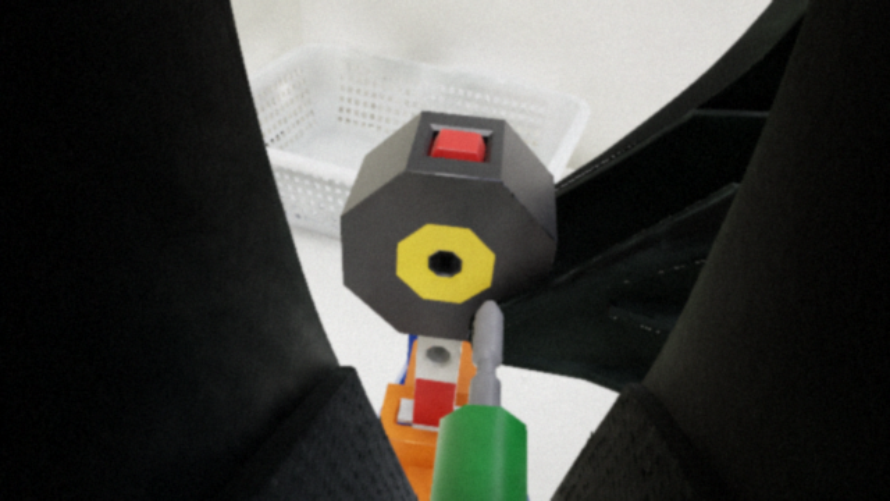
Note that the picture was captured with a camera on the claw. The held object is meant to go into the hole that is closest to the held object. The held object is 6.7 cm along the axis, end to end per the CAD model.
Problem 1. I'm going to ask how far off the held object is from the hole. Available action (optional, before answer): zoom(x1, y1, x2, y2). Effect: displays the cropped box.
zoom(380, 230, 580, 430)
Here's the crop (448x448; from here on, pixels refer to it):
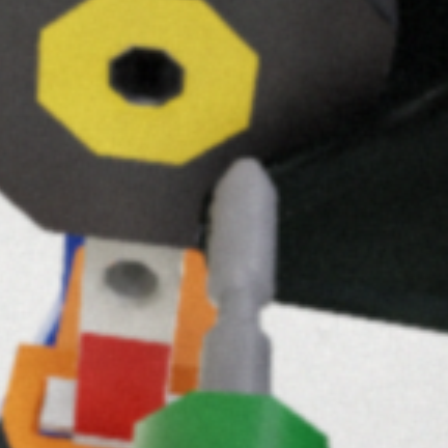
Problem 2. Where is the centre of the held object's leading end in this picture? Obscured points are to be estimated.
x=247, y=168
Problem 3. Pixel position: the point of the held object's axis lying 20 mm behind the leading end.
x=238, y=324
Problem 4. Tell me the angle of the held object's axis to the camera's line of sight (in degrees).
42
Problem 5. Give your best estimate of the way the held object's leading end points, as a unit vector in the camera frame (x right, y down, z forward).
[0.09, -0.61, 0.79]
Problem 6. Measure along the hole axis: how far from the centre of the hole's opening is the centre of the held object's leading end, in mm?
10.7 mm
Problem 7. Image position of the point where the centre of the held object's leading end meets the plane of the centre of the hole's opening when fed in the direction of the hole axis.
x=251, y=97
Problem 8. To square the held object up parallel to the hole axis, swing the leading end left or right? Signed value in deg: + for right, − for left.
0
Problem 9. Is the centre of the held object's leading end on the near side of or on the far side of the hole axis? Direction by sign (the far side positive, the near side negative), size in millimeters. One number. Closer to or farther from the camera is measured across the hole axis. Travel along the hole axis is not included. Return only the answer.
0.8
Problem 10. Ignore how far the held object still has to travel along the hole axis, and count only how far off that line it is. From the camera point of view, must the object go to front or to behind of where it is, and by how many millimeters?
To front, 0.8 mm
